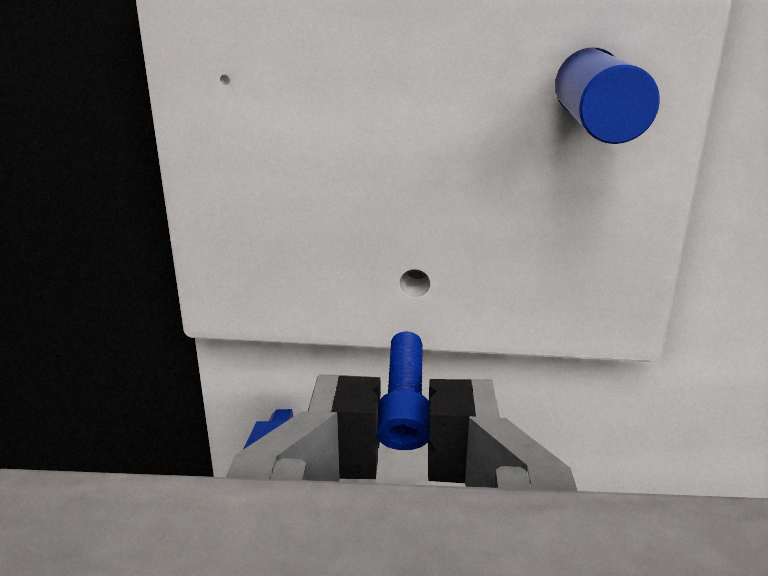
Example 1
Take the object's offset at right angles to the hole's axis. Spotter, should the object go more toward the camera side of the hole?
Yes
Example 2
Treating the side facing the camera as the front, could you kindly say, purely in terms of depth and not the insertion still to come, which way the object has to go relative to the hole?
Toward the front
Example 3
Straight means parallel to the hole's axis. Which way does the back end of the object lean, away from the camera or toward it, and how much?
Away from the camera, 18 degrees.
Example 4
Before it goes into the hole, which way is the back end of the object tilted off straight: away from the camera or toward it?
The back end is tilted 18° away from the camera.
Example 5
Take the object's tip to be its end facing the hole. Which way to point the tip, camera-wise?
Away from the camera.
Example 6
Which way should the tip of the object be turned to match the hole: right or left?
Right
